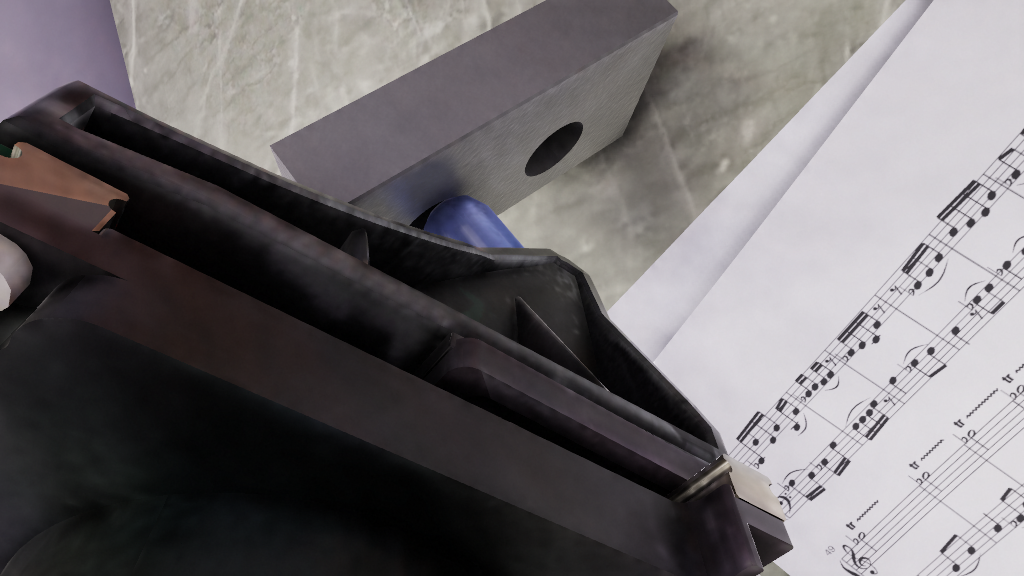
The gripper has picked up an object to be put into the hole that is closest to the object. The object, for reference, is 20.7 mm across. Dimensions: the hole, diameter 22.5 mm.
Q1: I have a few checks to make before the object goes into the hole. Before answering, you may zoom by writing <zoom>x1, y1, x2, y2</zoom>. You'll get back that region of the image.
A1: <zoom>370, 150, 510, 290</zoom>
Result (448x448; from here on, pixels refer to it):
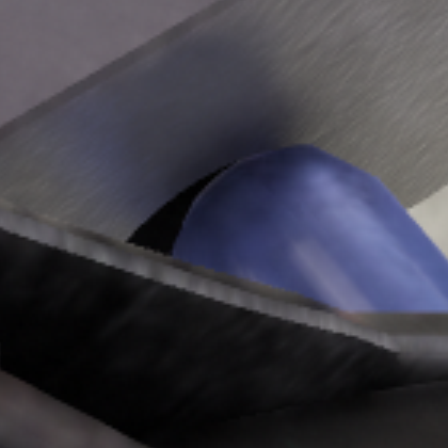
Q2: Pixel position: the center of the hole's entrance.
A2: [199, 241]
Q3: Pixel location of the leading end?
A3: [234, 196]
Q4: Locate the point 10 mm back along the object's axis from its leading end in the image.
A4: [303, 279]
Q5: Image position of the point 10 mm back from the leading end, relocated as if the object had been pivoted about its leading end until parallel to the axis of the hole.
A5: [303, 282]
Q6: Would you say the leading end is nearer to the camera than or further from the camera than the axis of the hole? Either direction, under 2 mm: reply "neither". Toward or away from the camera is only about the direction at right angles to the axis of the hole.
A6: nearer
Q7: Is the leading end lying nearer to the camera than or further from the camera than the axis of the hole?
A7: nearer
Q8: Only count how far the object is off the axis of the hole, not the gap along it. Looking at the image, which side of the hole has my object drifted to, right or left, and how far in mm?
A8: Right, 4.9 mm
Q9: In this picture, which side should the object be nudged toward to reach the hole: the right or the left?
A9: It should be nudged toward the left.
